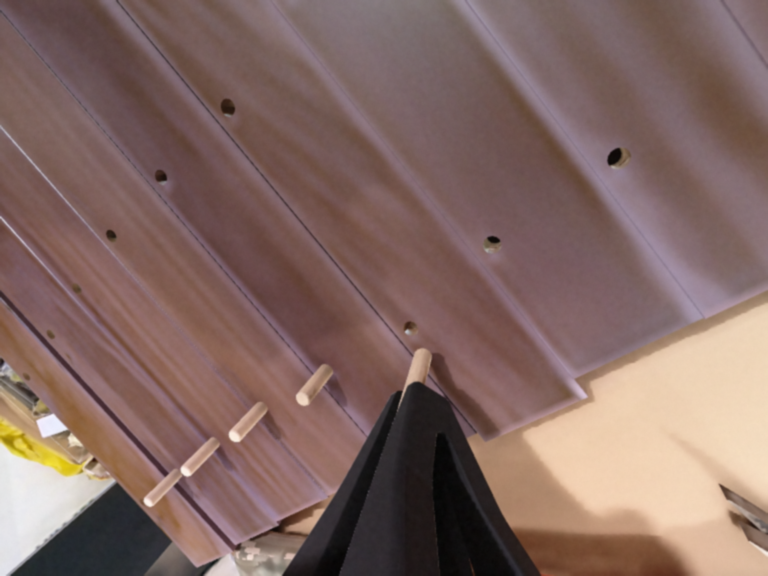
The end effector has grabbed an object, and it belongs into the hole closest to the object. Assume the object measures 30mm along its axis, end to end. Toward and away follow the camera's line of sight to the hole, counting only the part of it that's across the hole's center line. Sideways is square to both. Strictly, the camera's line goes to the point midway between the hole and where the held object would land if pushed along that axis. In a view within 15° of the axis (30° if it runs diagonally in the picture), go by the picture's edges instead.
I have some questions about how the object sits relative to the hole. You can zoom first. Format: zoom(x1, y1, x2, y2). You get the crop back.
zoom(380, 310, 480, 410)
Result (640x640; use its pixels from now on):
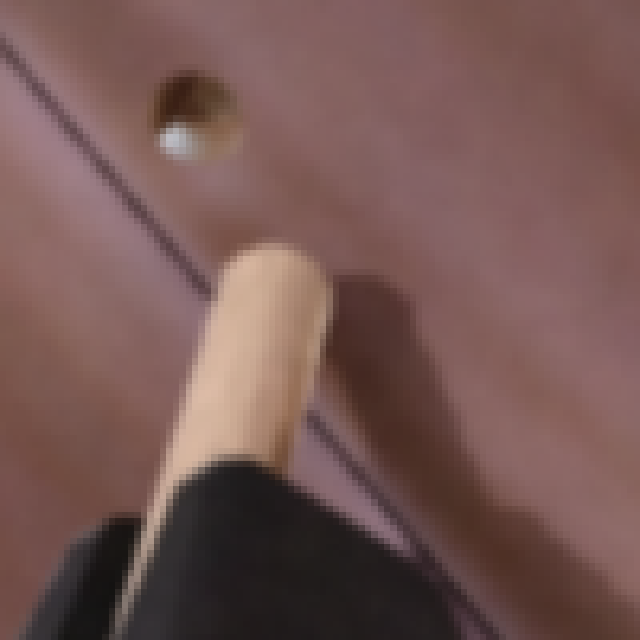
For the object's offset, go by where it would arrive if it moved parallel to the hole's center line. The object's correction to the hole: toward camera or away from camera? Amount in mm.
Toward camera, 1 mm.
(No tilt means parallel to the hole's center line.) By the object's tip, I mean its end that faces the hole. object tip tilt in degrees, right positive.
-6.3
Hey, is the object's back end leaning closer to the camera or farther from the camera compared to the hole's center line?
Farther
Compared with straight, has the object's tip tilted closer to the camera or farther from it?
Closer to the camera.
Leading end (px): (278, 282)
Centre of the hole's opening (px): (196, 119)
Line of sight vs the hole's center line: 30.2°
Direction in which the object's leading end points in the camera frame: [0.25, -0.49, 0.83]
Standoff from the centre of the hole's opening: 8 mm
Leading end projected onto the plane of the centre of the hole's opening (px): (313, 206)
